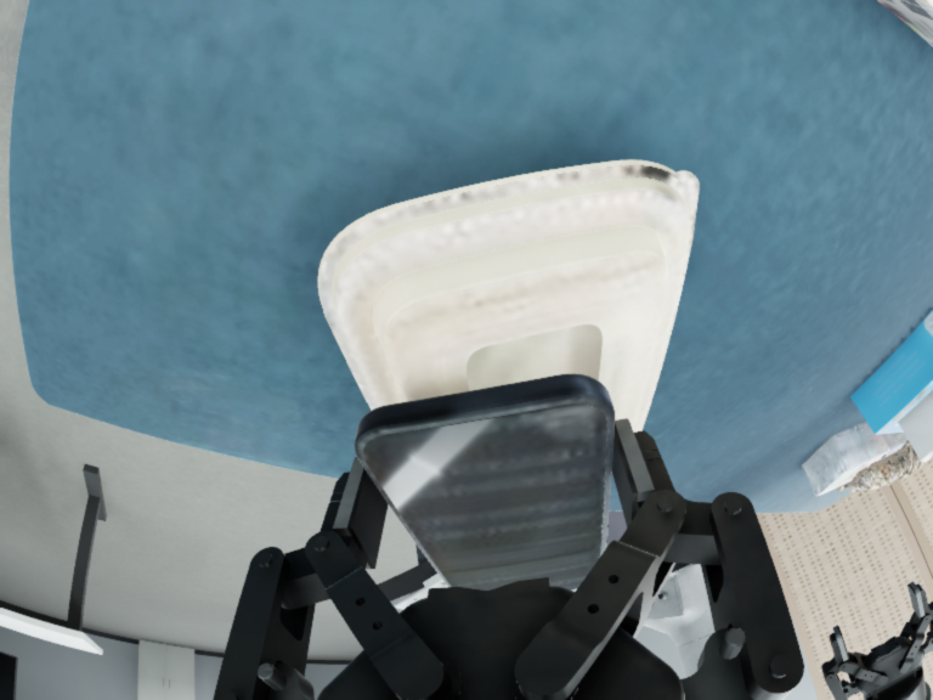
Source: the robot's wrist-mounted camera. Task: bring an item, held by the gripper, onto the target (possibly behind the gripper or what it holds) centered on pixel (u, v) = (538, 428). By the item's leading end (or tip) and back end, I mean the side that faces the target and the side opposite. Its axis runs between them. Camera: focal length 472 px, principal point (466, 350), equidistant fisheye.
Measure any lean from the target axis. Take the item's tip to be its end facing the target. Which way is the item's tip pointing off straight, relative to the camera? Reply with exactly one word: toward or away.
away

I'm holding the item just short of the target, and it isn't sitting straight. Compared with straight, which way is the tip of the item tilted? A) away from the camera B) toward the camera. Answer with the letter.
A

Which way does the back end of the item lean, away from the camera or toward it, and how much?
Toward the camera, 8 degrees.

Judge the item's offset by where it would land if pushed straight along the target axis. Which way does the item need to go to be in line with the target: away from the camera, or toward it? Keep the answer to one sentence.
It needs to go toward the camera.

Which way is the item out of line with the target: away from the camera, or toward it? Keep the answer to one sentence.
It is out of line away from the camera.

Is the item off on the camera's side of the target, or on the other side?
the other side

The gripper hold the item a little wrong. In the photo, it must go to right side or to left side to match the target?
Right side

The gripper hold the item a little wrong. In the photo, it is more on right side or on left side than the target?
Left side

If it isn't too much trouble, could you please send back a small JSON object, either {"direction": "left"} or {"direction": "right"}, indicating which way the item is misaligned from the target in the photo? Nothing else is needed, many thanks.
{"direction": "left"}

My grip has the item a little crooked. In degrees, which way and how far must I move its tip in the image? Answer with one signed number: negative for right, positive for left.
7°

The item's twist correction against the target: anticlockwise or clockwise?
The twist correction is clockwise.
